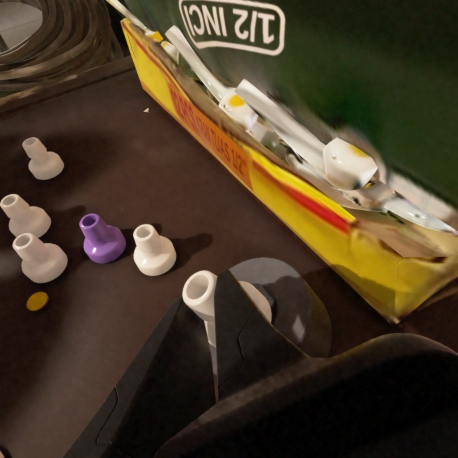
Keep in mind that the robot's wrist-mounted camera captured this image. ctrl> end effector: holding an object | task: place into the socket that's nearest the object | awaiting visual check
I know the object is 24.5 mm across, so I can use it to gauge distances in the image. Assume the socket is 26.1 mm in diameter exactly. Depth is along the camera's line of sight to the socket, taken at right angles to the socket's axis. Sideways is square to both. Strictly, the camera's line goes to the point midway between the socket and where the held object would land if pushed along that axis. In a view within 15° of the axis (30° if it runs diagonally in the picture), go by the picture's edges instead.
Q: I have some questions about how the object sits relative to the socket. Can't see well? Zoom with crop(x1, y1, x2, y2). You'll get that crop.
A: crop(120, 240, 310, 430)
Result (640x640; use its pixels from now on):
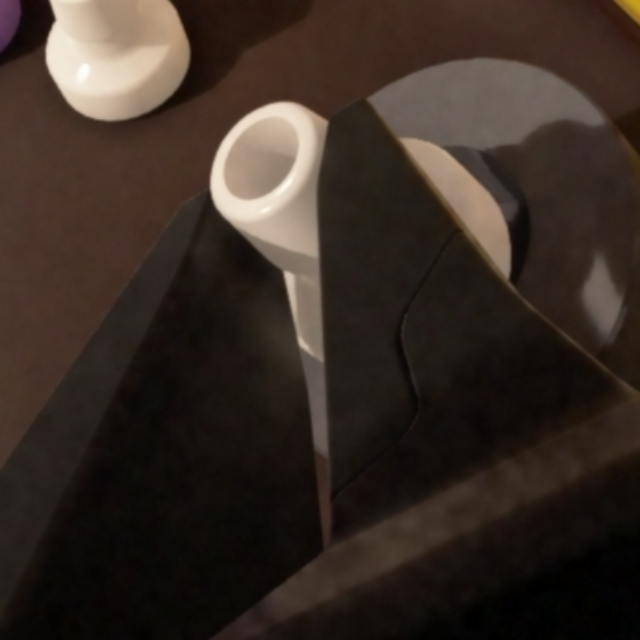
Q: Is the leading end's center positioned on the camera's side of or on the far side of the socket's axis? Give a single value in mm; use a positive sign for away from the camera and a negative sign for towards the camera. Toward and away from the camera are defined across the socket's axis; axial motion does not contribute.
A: -7.3
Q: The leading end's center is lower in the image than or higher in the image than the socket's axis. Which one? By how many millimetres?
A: Lower, 4.0 mm
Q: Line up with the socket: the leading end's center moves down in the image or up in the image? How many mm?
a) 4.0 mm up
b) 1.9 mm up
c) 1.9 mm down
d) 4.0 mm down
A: a
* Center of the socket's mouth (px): (429, 244)
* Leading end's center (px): (409, 274)
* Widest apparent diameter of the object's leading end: 232 px
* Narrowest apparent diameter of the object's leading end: 185 px
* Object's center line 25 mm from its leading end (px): (280, 173)
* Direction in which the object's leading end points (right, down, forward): [0.51, 0.56, 0.65]
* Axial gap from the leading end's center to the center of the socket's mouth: 9.1 mm
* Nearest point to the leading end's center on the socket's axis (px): (390, 212)
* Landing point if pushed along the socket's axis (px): (449, 305)
